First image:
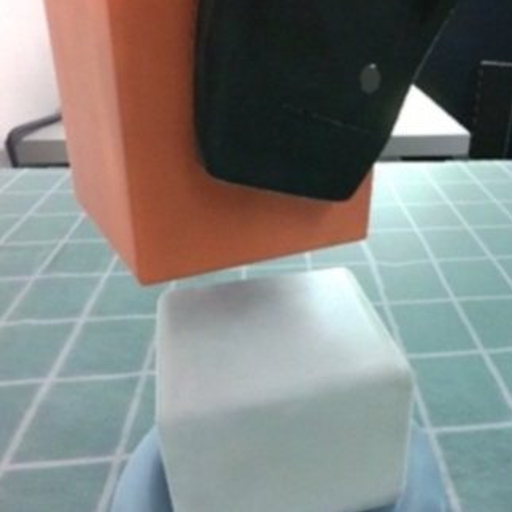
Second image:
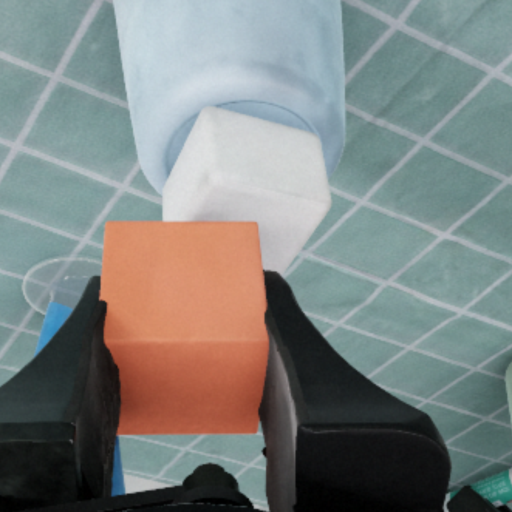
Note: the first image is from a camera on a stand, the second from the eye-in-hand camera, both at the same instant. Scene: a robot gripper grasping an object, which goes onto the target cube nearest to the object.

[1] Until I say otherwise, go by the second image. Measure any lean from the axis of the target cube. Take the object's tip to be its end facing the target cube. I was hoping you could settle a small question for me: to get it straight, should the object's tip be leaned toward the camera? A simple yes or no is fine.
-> Yes

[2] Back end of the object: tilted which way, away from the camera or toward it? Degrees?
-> Toward the camera, 4°

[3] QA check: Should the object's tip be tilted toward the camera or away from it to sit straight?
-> The tip should be tilted 4° toward the camera.

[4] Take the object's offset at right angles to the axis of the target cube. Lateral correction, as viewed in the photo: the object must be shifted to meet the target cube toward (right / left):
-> Right

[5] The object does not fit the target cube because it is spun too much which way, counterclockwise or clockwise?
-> counterclockwise

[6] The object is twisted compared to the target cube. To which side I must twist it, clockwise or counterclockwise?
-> Clockwise
